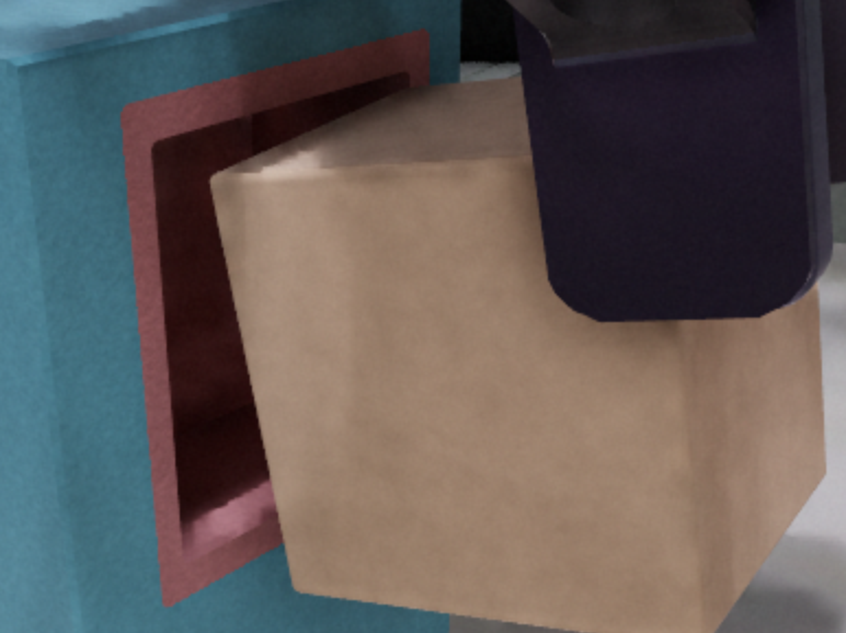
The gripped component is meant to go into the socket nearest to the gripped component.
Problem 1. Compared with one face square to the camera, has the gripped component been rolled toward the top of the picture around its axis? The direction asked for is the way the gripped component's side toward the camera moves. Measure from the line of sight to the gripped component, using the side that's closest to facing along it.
No
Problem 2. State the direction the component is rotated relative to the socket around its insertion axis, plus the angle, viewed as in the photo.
counterclockwise, 2°
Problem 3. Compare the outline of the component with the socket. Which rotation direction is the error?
Counterclockwise
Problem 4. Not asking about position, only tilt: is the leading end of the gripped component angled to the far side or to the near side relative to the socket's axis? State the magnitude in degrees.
Near side, 3°
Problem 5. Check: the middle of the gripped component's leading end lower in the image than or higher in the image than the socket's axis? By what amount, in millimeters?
Lower, 0.4 mm
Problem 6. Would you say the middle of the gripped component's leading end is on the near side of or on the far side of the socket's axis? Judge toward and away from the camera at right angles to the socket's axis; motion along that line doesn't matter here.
Far side
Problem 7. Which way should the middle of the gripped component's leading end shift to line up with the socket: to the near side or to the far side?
Near side
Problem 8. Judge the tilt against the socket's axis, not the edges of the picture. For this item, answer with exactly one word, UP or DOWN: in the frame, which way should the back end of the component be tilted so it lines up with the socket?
DOWN
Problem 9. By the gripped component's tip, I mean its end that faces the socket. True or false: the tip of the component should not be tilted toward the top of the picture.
False
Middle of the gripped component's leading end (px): (349, 332)
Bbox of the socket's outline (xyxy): [150, 69, 409, 566]
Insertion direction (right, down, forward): [-0.74, -0.29, 0.61]
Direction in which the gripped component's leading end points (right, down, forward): [-0.81, -0.09, 0.58]
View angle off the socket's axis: 51°
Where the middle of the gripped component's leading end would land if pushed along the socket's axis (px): (307, 321)
